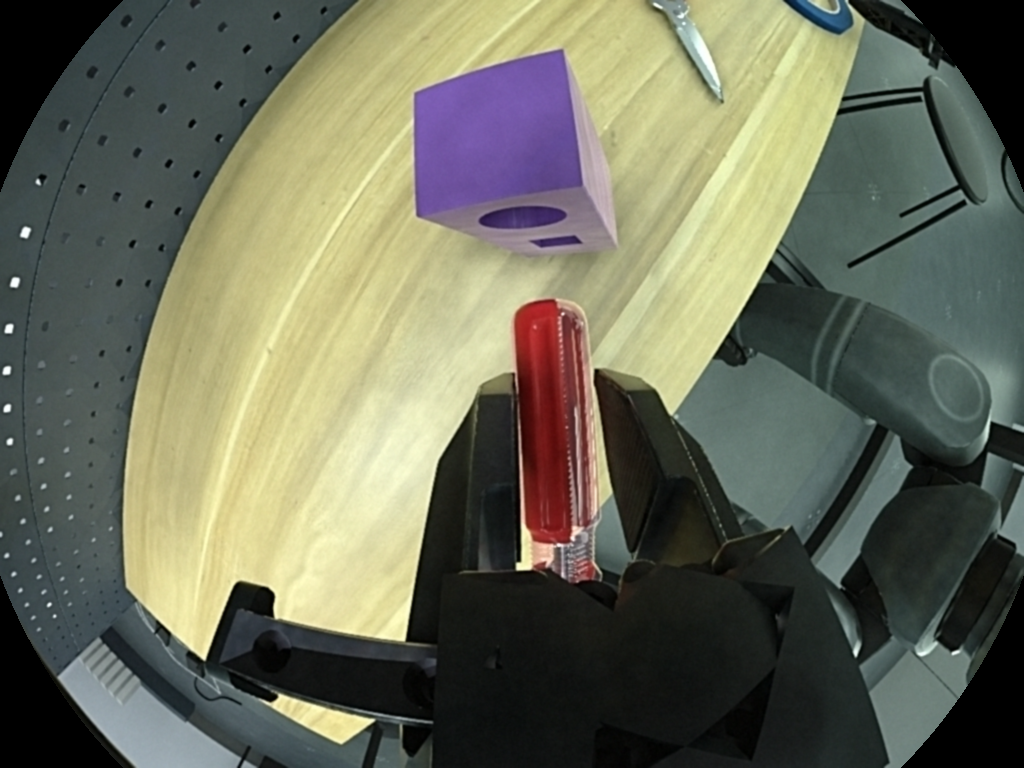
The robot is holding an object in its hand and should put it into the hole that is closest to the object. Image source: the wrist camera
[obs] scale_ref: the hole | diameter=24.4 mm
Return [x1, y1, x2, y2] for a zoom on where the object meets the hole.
[230, 110, 730, 610]
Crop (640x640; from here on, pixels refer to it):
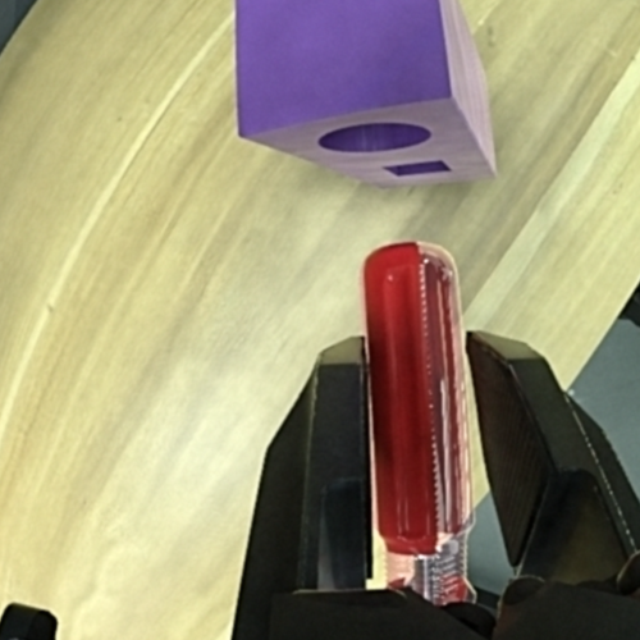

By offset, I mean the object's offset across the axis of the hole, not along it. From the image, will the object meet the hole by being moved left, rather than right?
Yes

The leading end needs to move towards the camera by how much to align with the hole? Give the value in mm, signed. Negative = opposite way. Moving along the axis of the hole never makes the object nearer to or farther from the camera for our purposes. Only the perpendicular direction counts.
+8

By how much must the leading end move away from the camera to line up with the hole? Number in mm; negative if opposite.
-8

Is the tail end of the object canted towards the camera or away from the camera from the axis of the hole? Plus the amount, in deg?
17° towards

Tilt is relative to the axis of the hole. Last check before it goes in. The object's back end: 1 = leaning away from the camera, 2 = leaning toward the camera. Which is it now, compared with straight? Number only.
2
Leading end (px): [405, 251]
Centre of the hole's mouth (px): [374, 139]
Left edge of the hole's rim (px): [318, 144]
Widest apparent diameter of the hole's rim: 114 px
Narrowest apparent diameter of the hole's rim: 29 px
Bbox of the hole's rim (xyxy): [317, 122, 431, 152]
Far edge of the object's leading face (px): [405, 262]
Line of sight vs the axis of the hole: 75°
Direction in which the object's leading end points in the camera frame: [-0.06, -0.99, 0.12]
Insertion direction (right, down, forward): [-0.07, -0.98, -0.17]
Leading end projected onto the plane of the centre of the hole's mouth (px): [397, 146]
